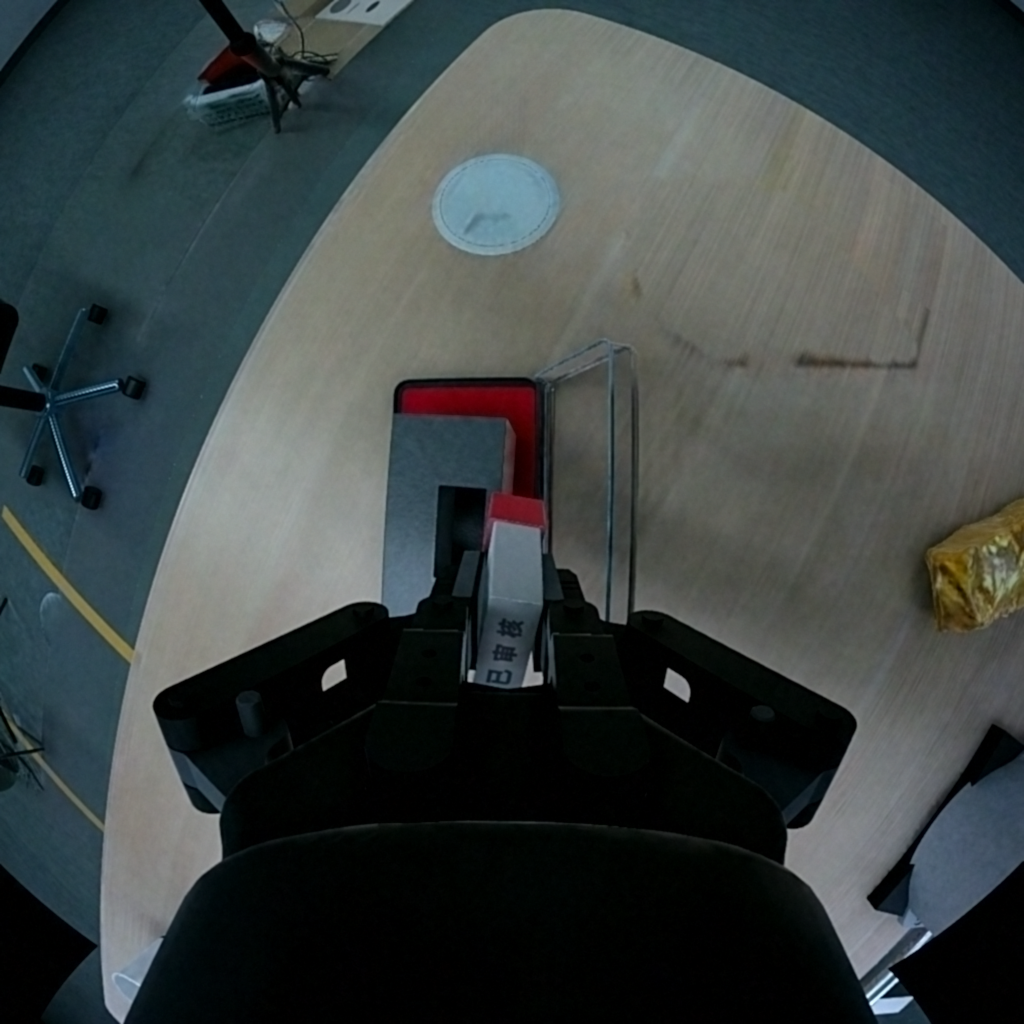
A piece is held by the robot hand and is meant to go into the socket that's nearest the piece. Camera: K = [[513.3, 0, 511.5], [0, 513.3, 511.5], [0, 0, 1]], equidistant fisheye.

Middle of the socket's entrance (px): (459, 533)
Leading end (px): (509, 541)
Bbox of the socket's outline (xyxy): [433, 484, 486, 582]
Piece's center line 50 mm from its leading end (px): (505, 621)
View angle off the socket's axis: 11°
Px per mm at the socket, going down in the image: 2.5
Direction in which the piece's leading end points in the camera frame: [0.01, -0.40, 0.91]
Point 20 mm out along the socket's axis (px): (449, 537)
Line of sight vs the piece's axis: 27°
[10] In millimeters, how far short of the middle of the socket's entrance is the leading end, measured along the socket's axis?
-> Hard to tell from nearly end-on: roughly 10 to 31 mm. A look from the side would settle it.
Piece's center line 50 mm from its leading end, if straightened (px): (494, 556)
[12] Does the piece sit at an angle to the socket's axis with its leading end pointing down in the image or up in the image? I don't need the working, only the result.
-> Up
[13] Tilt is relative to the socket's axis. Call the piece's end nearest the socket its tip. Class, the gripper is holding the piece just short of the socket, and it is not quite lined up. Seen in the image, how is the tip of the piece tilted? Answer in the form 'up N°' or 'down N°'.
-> up 22°
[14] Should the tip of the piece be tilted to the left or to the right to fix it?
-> The tip should be tilted to the right.
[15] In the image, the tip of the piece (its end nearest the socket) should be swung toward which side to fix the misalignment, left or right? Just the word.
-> right
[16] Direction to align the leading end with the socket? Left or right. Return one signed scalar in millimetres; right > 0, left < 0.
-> -21.4
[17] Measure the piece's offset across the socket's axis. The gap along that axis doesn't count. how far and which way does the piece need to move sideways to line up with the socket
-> 21.4 mm left
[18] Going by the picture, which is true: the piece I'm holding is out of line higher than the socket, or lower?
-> lower
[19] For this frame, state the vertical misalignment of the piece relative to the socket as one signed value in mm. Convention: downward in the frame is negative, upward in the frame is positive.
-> -1.7 mm
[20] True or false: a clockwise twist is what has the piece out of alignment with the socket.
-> True
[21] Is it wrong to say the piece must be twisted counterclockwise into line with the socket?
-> No
